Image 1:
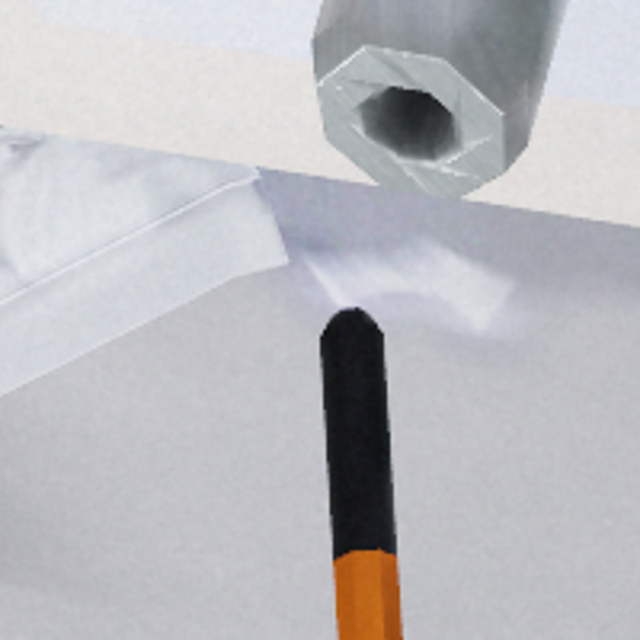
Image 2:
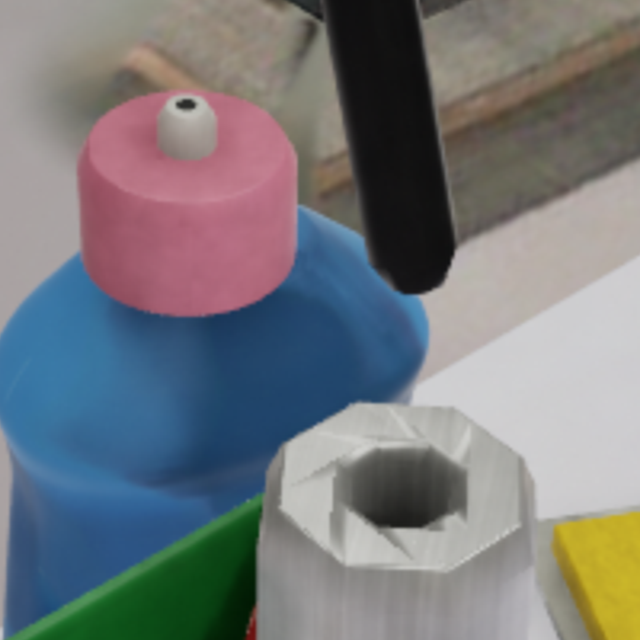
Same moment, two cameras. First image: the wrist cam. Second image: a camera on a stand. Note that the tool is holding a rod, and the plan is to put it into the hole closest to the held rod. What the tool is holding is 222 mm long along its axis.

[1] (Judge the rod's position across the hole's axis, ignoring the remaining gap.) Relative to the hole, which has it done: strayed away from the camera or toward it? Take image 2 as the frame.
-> toward
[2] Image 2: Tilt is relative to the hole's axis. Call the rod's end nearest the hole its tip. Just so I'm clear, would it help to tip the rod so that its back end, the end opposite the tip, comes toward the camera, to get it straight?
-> Yes
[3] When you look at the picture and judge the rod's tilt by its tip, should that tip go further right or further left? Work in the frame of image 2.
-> The tip should go further left.
